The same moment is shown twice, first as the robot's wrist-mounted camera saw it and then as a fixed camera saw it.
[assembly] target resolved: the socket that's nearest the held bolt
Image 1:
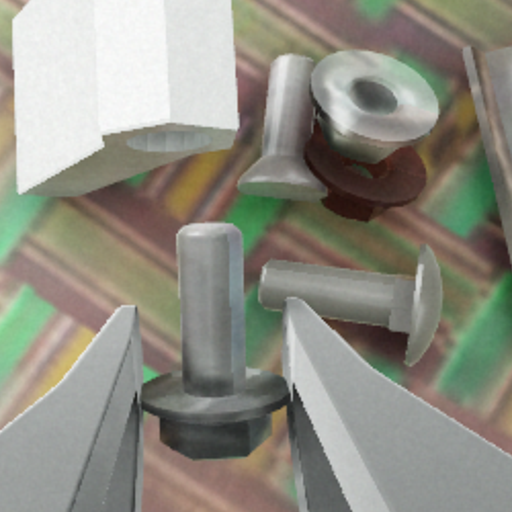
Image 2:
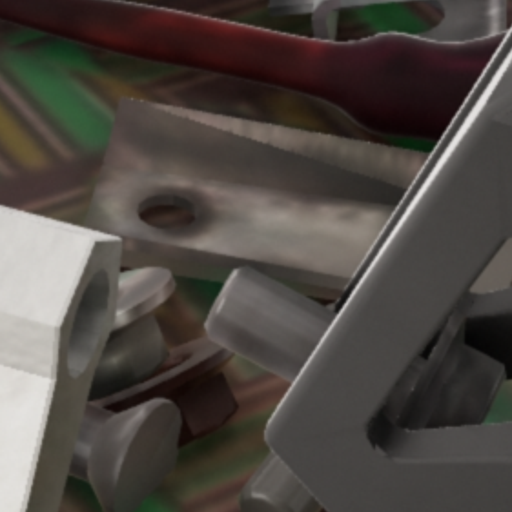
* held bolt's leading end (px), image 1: (209, 225)
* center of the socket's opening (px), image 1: (169, 141)
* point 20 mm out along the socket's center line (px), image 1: (175, 262)
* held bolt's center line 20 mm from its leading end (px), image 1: (213, 348)
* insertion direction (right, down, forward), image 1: [-0.06, -0.99, 0.11]
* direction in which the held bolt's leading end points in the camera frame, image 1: [-0.03, -0.99, -0.15]
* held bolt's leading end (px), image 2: (219, 298)
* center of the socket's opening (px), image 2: (88, 323)
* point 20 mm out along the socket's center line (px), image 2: (239, 364)
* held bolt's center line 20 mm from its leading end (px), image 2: (361, 372)
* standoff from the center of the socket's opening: 15.0 mm
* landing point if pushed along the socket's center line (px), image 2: (107, 267)
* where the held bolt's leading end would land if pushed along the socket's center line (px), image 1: (203, 132)
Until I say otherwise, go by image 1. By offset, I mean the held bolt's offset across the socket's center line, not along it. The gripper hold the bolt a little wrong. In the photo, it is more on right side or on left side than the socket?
Right side
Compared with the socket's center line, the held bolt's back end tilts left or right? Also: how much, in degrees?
left, 0.9°
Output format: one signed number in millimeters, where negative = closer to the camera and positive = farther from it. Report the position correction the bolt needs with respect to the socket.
4.9
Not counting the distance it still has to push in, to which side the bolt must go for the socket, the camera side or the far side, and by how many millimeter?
To the far side, 4.9 mm.
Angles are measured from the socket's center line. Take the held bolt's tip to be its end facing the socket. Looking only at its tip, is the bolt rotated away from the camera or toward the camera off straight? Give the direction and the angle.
Toward the camera, 15.3°
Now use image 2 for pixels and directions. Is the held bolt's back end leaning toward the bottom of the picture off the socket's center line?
yes
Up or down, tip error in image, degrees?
Up 12.5°
